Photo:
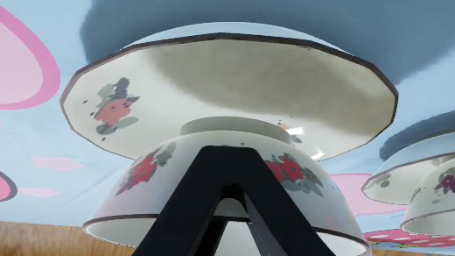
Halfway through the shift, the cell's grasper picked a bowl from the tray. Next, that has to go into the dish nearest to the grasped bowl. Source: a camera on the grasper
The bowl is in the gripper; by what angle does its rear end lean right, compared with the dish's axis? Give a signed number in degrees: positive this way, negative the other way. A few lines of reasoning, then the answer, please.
Leading end at (235, 138)
30 mm back along its center line: (229, 223)
If it were straight, that would be at (236, 223)
The difference has a component of 7.7 px left
At about 3.01 px/mm, that's 7.7 / 3.01 = 2.6 mm
Its rear end leans asin(2.6 / 30) = 5° that way, so its leading end points right
Final answer: -5
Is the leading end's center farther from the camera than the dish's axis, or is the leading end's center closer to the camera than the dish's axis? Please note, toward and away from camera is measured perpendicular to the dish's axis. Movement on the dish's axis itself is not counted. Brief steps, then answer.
Leading end at (235, 138), dish at (232, 126)
Gap along the axis ≈ 5.4 mm
Pushed straight in, it lands at (235, 124)
Its miss has a component of 2.2 px closer to the camera
Scale that way ≈ 1.06 px/mm
Offset = 2.2 / 1.06 = 2.1 mm
Final answer: closer
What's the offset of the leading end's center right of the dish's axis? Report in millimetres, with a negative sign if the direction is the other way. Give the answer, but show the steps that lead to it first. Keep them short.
Leading end at (235, 138), dish at (232, 126)
Gap along the axis ≈ 5.4 mm
Pushed straight in, it lands at (235, 124)
Its miss has a component of 3.2 px right
Scale that way ≈ 2.8 px/mm
Offset = 3.2 / 2.8 = 1.1 mm
Final answer: 1.1
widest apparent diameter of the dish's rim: 323 px
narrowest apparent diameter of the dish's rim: 129 px
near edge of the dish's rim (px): (230, 40)
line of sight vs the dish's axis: 68°
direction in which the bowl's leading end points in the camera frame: [0.06, -0.95, 0.31]
